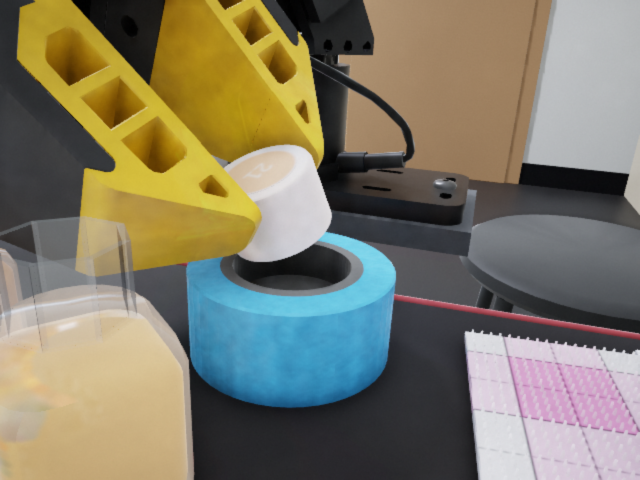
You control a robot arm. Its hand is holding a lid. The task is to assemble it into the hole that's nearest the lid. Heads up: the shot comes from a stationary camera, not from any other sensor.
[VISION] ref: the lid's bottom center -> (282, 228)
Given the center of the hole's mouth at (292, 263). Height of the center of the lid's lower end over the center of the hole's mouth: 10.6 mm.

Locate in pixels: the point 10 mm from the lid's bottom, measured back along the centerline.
(270, 199)

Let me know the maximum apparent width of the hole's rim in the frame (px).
119 px

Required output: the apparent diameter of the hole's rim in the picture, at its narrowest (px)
48 px

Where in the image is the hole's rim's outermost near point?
(292, 290)

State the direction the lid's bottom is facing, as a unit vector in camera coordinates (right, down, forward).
[0.29, 0.77, 0.57]

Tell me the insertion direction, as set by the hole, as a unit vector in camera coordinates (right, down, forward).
[-0.05, 0.93, 0.36]

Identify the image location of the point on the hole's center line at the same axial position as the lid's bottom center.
(293, 228)

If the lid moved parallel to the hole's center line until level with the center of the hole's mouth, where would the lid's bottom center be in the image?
(281, 264)

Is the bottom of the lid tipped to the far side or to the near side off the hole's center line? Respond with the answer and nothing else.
far side

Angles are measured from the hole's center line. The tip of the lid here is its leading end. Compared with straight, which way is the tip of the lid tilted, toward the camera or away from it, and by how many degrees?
Away from the camera, 15°

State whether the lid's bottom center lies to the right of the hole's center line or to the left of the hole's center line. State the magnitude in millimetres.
left, 3.0 mm

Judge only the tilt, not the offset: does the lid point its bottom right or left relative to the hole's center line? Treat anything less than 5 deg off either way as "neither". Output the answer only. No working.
right

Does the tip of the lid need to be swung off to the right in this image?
No.
